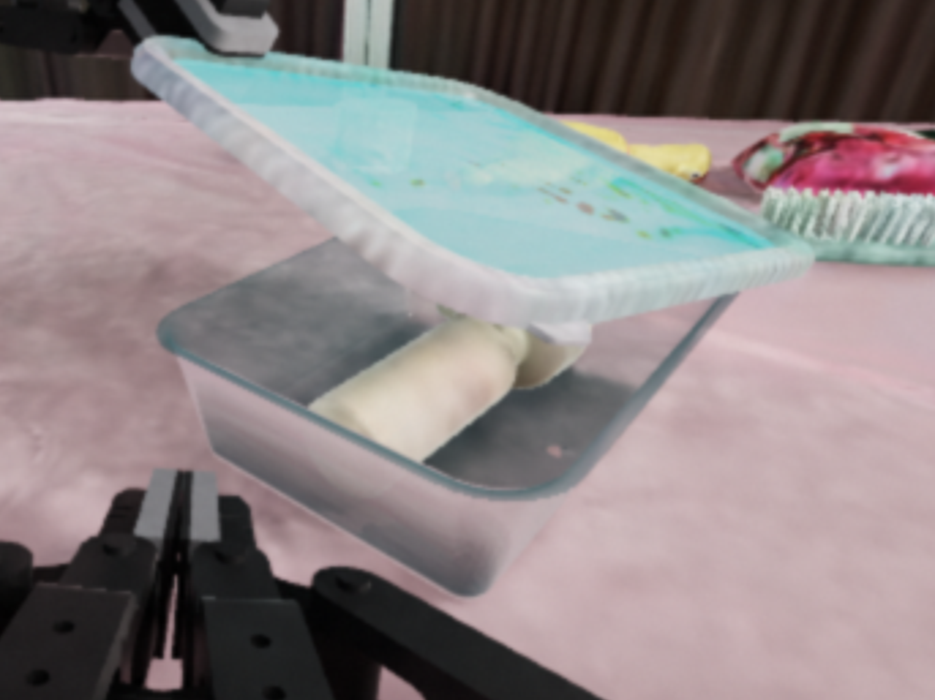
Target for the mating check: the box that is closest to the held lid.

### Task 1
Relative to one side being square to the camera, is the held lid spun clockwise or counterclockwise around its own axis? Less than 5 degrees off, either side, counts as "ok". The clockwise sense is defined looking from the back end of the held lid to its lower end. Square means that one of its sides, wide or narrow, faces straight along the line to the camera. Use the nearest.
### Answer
Clockwise
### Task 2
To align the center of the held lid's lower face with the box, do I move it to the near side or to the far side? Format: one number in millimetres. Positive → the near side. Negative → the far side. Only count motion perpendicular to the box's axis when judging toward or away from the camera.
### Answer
-10.8
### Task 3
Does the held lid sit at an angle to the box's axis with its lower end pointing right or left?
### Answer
Left
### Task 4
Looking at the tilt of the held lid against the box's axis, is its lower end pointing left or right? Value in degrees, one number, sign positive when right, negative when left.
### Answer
-19
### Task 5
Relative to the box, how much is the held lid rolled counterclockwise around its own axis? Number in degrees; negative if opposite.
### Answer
-8
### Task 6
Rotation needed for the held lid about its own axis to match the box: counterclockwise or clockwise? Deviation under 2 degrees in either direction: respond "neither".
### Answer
Counterclockwise
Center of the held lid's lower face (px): (479, 169)
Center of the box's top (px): (456, 297)
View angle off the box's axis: 66 degrees
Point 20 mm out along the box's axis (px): (465, 230)
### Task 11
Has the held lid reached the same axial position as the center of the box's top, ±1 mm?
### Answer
No
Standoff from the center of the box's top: 39.5 mm
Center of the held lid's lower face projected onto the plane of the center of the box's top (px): (459, 314)
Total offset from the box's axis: 10.9 mm
